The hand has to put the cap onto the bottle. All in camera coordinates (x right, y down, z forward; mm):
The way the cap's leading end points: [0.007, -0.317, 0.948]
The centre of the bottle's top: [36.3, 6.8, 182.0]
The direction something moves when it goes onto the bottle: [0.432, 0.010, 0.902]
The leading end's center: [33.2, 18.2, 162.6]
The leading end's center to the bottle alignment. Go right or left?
Left
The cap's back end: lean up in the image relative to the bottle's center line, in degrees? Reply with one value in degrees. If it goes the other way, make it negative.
-19
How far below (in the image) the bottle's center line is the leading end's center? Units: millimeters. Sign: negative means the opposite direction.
11.6
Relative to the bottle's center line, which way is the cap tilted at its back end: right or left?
Right
